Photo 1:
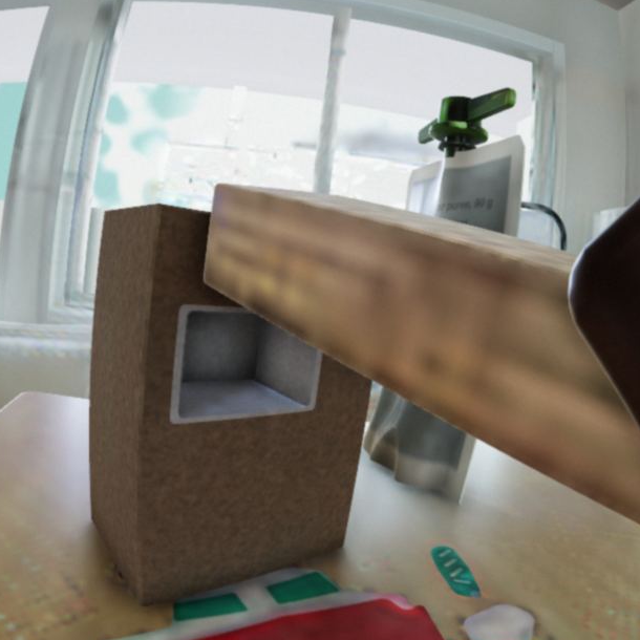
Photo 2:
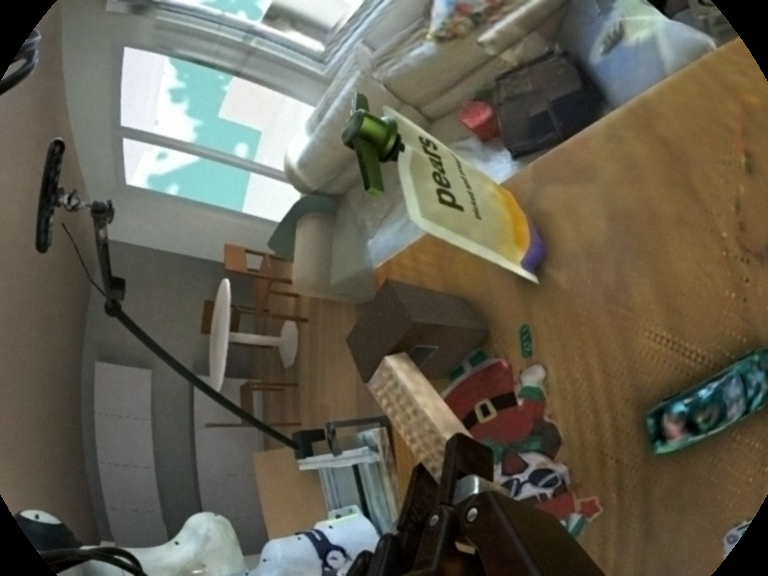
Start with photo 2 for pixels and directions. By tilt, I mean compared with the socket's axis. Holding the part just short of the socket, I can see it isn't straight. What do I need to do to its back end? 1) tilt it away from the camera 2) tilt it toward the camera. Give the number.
2

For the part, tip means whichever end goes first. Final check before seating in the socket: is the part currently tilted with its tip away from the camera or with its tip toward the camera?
It is tilted with its tip 6° toward the camera.

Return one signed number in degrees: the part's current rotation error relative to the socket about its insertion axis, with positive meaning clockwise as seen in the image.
-6

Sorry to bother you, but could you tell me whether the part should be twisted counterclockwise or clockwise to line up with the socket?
Clockwise

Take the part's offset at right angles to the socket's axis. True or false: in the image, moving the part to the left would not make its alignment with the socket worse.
False

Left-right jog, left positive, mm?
-15 mm

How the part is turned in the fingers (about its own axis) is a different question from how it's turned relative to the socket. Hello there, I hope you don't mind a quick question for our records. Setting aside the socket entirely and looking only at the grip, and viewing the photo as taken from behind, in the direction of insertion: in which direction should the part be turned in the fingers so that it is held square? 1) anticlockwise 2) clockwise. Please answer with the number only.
2

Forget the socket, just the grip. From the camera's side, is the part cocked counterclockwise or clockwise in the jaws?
counterclockwise

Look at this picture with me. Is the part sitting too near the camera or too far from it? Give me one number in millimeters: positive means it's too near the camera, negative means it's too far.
+15 mm

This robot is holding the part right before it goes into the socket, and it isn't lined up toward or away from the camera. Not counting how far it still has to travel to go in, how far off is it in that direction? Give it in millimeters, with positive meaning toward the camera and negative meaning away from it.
+15 mm

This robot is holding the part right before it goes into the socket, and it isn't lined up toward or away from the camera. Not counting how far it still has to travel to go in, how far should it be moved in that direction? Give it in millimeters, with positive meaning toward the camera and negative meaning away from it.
-15 mm

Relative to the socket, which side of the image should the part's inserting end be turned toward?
Right
